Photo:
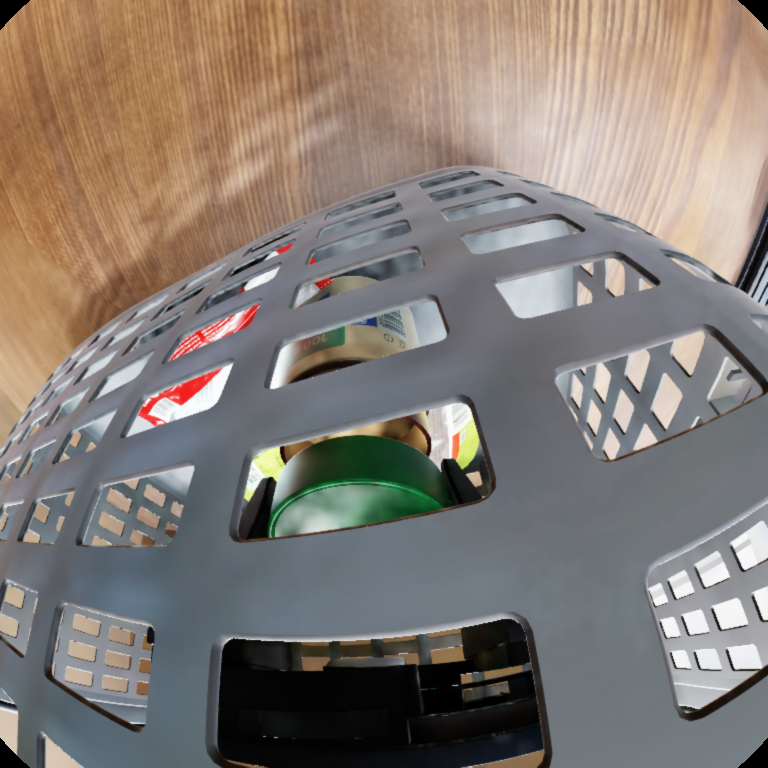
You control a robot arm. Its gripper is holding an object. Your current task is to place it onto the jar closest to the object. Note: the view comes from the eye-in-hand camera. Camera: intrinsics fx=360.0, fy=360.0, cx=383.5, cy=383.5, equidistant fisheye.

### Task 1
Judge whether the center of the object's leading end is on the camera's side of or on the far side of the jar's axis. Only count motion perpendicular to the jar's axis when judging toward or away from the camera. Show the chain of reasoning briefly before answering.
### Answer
Leading end at (361, 503), jar at (356, 455)
Gap along the axis ≈ 16.1 mm
Pushed straight on, it lands at (359, 467)
Its miss has a component of 11.6 px away from the camera
Scale that way ≈ 1.31 px/mm
Offset = 11.6 / 1.31 = 8.9 mm
=> far side

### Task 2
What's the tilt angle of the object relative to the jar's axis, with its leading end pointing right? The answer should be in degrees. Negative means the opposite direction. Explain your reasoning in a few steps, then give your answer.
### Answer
Leading end at (361, 503)
10 mm back along its center line: (361, 522)
If it were straight, that would be at (362, 526)
The difference has a component of 1.1 px left
At about 2.73 px/mm, that's 1.1 / 2.73 = 0.4 mm
Its tail end leans asin(0.4 / 10) = 2° that way, so its leading end points right
=> 2

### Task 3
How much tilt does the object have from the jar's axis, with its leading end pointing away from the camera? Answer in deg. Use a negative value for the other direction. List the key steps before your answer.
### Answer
If it were straight, the object would be seen about 65° from end-on
It's seen about 47° from end-on
Its tail end leans 65 - 47 = 18° towards the camera, so its leading end points away from the camera
=> 18
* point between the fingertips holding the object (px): (360, 477)
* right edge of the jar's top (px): (431, 452)
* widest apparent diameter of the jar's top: 152 px
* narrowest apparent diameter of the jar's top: 83 px
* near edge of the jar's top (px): (354, 406)
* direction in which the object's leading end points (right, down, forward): [-0.04, -0.47, 0.88]
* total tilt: 18 degrees
